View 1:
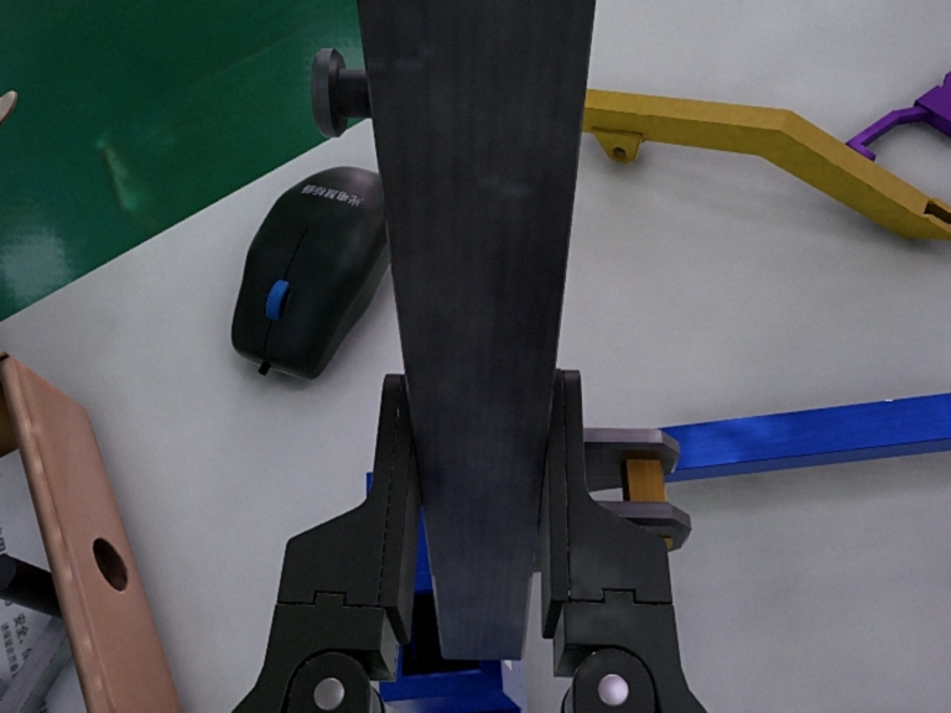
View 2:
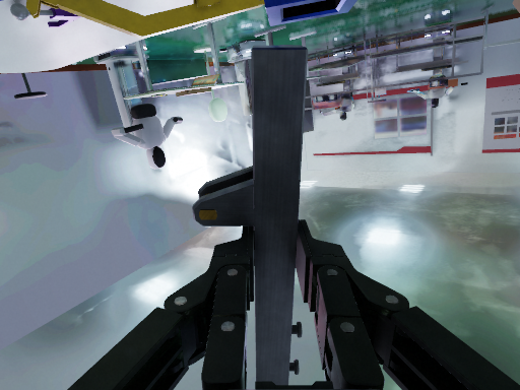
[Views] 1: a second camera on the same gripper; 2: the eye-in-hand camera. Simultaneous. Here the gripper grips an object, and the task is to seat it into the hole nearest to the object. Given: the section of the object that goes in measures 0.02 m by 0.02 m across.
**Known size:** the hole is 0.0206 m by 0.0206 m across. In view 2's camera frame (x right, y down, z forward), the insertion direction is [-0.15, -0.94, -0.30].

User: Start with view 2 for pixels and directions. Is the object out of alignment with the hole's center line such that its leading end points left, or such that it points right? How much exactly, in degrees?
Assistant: Right, 9°
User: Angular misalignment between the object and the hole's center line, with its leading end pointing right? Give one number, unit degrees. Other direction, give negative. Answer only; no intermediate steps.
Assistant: 9
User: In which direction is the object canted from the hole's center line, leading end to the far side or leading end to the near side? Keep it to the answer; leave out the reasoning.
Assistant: Near side
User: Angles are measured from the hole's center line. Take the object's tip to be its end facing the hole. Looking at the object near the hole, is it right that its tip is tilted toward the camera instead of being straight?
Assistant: Yes
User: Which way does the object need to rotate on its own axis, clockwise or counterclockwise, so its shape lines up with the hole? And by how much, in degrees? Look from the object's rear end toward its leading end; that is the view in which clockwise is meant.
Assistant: Counterclockwise, 4°
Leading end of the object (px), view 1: (483, 620)
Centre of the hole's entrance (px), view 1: (438, 631)
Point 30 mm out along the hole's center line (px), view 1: (412, 607)
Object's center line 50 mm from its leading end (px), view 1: (482, 530)
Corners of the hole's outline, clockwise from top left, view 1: (397, 594), (475, 586), (480, 670), (399, 678)
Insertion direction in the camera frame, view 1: [0.16, 0.47, 0.87]
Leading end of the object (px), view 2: (278, 46)
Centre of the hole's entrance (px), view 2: (311, 10)
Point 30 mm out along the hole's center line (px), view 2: (319, 96)
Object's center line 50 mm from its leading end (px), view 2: (275, 169)
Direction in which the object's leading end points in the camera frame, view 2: [0.00, -0.89, -0.46]
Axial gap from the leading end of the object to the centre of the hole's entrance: 9.9 mm
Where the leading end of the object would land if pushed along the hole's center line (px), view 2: (274, 16)
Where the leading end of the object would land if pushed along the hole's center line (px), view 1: (488, 627)
